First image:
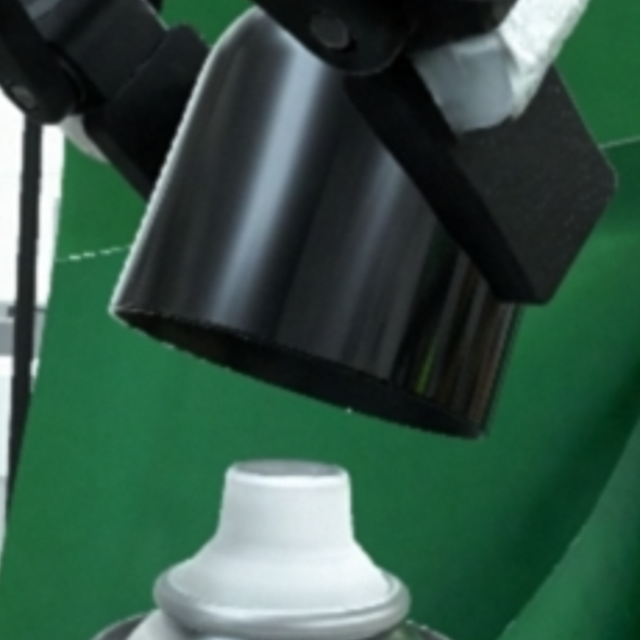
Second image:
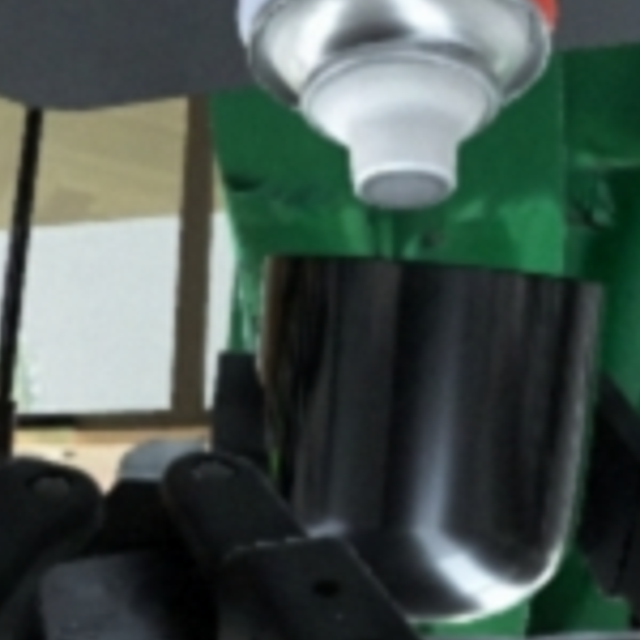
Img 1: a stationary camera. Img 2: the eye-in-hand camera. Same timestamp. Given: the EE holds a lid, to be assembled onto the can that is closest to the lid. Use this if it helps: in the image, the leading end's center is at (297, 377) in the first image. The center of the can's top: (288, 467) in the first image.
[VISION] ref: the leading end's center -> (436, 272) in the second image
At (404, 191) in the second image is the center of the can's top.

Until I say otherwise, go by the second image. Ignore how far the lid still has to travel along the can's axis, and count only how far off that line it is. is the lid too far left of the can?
no
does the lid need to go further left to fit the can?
yes
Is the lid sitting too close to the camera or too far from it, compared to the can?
Too far
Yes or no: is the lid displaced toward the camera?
No
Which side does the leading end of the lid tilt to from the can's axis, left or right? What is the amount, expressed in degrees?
Right, 7.1°
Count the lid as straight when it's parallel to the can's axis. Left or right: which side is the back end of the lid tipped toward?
Left
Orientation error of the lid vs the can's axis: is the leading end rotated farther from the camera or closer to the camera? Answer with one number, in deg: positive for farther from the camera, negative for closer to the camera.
-17.3
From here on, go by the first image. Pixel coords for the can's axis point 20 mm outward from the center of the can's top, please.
(295, 310)
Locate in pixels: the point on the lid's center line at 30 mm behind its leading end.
(365, 174)
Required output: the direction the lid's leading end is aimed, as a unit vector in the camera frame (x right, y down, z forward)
[-0.32, 0.93, -0.17]
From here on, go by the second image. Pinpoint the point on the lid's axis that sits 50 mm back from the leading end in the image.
(402, 588)
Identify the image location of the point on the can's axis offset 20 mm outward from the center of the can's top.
(408, 315)
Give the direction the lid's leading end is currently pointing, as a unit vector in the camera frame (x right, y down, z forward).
[0.10, -0.99, 0.05]
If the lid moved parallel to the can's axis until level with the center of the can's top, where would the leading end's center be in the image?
(433, 208)
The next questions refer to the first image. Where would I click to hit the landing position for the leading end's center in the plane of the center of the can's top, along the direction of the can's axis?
(293, 458)
